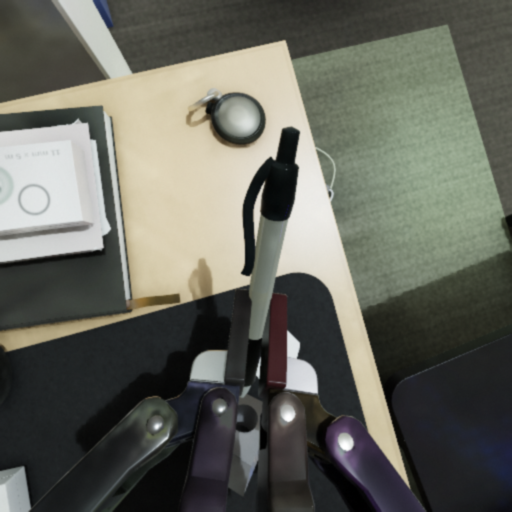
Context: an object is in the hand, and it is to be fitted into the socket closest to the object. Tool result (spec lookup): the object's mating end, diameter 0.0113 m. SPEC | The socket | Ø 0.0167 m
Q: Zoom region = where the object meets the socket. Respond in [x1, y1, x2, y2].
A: [180, 320, 300, 440]
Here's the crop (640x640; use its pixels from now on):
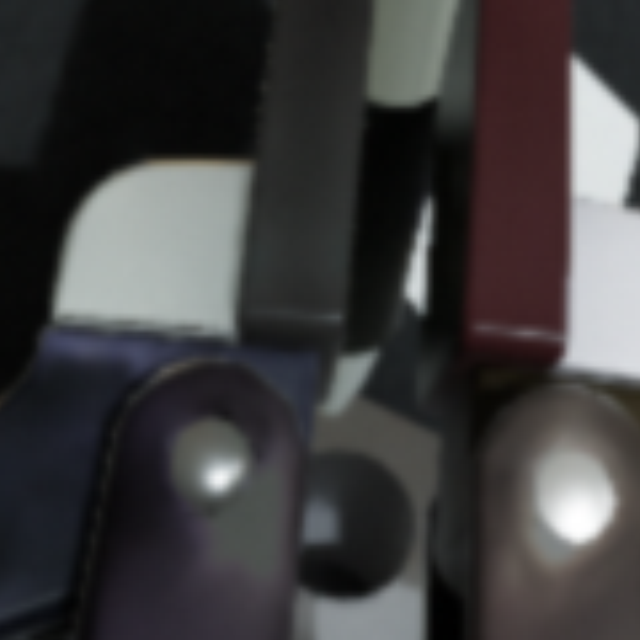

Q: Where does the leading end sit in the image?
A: (330, 397)

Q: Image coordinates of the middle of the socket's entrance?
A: (341, 522)

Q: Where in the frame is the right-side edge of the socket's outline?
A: (415, 539)

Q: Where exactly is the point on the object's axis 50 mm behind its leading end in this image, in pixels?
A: (385, 99)

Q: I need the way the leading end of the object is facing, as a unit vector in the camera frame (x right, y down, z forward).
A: [-0.13, 0.81, 0.57]

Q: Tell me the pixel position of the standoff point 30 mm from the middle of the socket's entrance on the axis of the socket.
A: (377, 351)

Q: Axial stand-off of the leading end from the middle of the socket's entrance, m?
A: 0.0162 m

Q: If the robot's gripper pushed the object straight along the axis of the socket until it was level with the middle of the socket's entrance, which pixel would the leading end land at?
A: (313, 485)

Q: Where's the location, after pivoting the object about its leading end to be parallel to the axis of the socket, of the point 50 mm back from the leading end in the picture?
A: (394, 61)

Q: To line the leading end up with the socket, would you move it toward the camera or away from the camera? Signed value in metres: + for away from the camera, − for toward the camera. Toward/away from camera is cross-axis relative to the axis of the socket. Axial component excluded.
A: -0.0033

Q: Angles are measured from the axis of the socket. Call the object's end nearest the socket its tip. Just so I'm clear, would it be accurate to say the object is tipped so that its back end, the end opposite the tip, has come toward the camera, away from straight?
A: Yes

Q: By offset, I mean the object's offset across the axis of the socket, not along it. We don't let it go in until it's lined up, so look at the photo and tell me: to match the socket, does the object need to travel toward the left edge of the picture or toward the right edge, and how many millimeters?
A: Toward the right edge, 3.9 mm

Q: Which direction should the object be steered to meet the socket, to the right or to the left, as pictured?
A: It should be steered to the right.
